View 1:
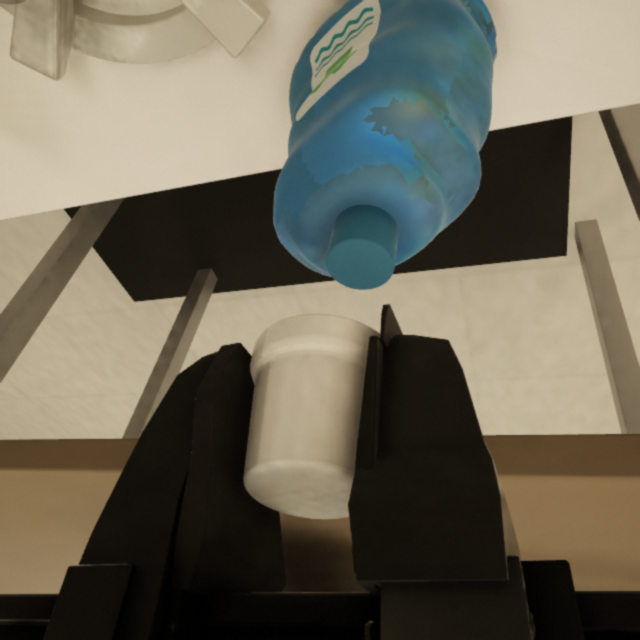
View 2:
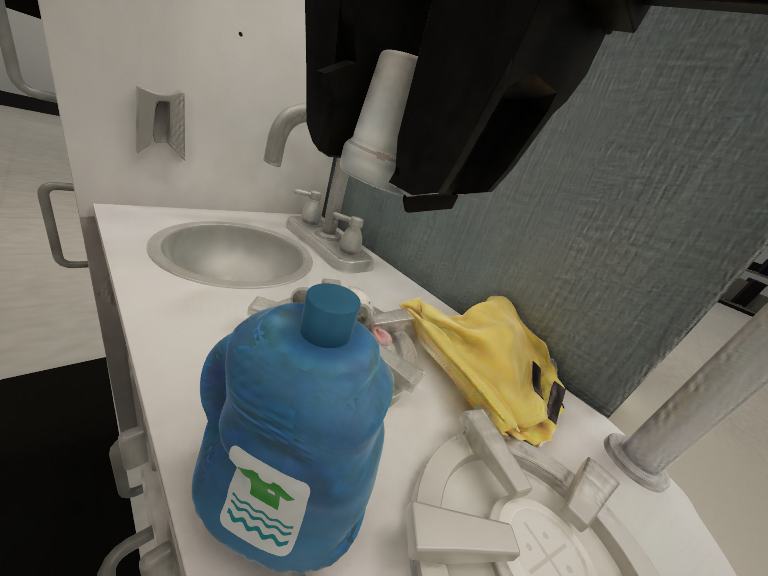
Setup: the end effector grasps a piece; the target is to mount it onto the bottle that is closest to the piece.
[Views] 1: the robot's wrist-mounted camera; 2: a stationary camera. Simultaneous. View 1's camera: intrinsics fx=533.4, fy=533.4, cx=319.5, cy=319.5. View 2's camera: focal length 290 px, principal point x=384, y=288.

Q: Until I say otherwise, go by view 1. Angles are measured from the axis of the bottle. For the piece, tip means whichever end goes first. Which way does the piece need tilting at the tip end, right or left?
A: Right

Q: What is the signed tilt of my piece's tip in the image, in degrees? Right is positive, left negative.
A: -3°

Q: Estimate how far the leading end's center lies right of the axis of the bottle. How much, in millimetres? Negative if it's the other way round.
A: -3.3

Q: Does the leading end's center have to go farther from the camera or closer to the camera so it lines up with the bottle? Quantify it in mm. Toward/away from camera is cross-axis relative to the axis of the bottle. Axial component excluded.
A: farther, 7.3 mm

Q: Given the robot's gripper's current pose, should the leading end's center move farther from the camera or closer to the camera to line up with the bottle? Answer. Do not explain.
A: farther

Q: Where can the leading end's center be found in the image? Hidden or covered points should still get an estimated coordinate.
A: x=325, y=360

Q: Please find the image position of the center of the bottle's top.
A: x=359, y=266

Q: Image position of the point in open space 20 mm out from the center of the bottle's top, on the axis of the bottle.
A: x=348, y=334

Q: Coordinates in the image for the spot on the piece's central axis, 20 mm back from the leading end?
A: x=311, y=468

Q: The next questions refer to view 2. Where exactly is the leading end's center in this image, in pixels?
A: x=387, y=181

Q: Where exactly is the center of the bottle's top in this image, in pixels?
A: x=334, y=296

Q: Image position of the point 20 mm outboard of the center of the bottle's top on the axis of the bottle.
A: x=351, y=229

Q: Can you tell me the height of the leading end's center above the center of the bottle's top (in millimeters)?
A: 32.6 mm

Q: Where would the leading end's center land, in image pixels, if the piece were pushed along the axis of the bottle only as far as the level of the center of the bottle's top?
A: x=355, y=291

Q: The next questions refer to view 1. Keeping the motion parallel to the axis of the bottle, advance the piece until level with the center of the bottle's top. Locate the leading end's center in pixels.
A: x=349, y=238
